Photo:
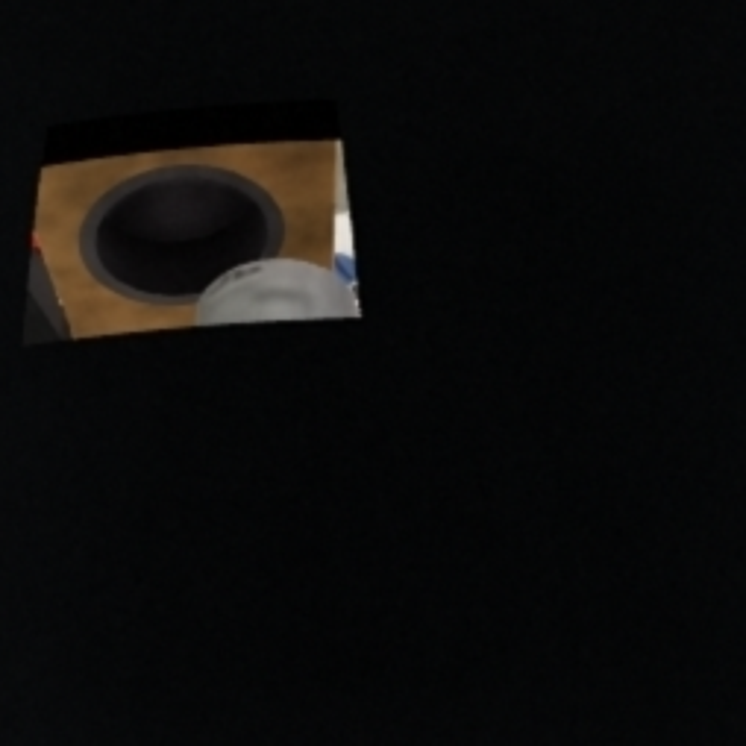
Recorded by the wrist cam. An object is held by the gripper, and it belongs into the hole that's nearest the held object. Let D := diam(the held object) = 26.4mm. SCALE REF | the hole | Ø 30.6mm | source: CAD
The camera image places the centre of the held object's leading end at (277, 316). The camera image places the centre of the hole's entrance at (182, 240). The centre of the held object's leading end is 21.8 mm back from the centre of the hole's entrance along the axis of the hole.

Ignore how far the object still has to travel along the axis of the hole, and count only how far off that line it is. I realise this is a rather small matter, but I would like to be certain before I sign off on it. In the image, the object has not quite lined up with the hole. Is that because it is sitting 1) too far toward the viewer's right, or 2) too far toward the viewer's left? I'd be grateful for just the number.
1
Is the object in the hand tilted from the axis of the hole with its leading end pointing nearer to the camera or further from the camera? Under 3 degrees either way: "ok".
Further
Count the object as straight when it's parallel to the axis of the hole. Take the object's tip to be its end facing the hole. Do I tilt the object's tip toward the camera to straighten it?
Yes.
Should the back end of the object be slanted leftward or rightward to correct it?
It should be slanted rightward.
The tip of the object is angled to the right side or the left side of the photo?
It is angled to the right side.
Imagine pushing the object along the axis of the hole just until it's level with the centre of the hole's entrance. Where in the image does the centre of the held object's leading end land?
(263, 227)
